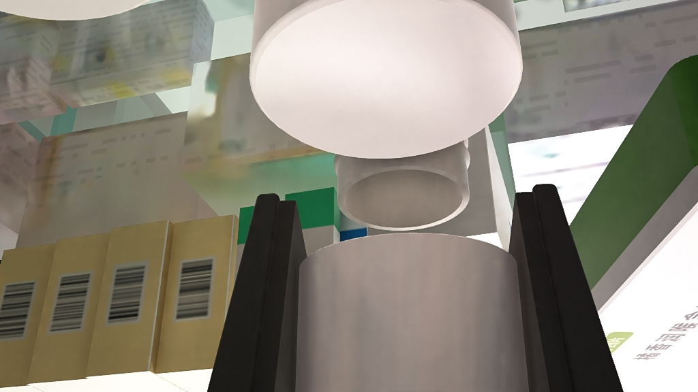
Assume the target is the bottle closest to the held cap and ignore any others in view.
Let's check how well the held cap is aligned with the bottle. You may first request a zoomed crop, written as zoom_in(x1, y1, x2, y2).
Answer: zoom_in(270, 2, 660, 392)
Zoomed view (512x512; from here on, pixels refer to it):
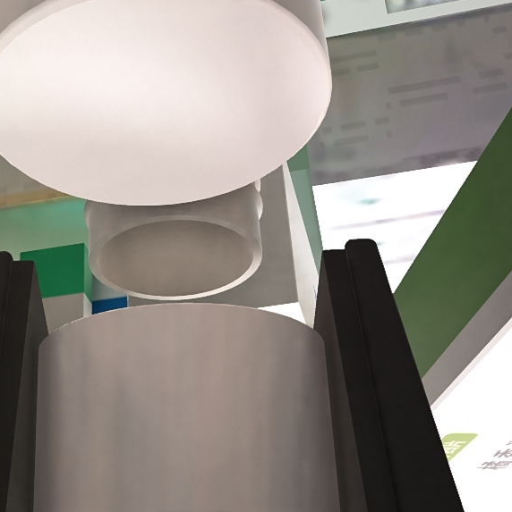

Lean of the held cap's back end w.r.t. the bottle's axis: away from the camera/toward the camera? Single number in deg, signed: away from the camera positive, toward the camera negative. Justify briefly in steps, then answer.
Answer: If it were straight, the held cap would be seen about 66° from end-on
It's seen about 72° from end-on
Its back end leans 72 - 66 = 6° away from the camera, so its leading end points toward the camera
So: 6

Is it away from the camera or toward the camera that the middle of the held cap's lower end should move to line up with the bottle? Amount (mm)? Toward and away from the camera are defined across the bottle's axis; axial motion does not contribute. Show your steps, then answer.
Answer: Leading end at [180, 353], bottle at [174, 260]
Gap along the axis ≈ 15.3 mm
Pushed straight on, it lands at [175, 260]
Its miss has a component of 0.8 px toward the camera
Scale that way ≈ 3.25 px/mm
Offset = 0.8 / 3.25 = 0.2 mm
So: Away, 0.2 mm

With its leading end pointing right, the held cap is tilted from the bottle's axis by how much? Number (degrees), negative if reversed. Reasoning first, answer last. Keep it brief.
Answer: Leading end at [180, 353]
20 mm back along its center line: [184, 496]
If it were straight, that would be at [186, 492]
The difference has a component of 2.5 px left
At about 7.55 px/mm, that's 2.5 / 7.55 = 0.3 mm
Its back end leans asin(0.3 / 20) = 1° that way, so its leading end points right
So: 1

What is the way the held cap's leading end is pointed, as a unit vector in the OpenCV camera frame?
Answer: [0.00, -0.91, 0.41]
